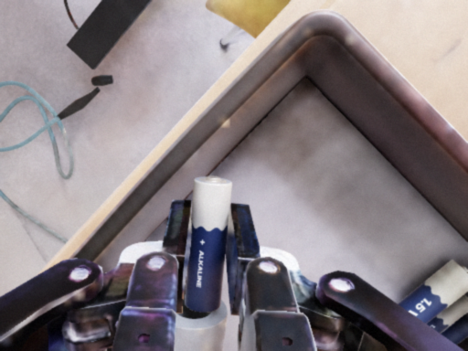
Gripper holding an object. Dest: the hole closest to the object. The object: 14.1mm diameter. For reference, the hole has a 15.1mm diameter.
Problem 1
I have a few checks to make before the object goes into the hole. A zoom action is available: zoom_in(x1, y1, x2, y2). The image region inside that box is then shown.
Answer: zoom_in(80, 161, 270, 351)
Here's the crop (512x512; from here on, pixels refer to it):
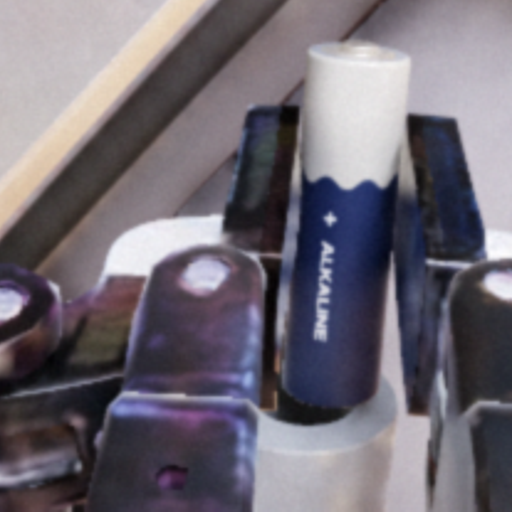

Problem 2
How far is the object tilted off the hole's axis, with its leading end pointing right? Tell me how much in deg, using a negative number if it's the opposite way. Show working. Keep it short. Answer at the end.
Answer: Leading end at (330, 384)
50 mm back along its center line: (359, 46)
If it were straight, that would be at (362, 49)
The difference has a component of 2.9 px left
At about 7.4 px/mm, that's 2.9 / 7.4 = 0.4 mm
Its tail end leans asin(0.4 / 50) = 0° that way
=> 0

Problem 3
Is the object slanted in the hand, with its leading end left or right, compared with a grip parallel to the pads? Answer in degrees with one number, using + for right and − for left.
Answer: -1

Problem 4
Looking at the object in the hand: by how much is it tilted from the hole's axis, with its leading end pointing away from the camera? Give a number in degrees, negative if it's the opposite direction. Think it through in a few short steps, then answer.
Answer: If it were straight, the object would be seen about 59° from end-on
It's seen about 62° from end-on
Its tail end leans 62 - 59 = 3° away from the camera, so its leading end points towards the camera
=> -3
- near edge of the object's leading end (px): (328, 410)
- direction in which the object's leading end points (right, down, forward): [-0.09, 0.98, 0.16]
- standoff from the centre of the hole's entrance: 1.9 mm
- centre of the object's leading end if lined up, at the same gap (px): (306, 384)
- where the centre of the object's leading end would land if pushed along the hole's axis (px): (329, 396)
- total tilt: 3 deg
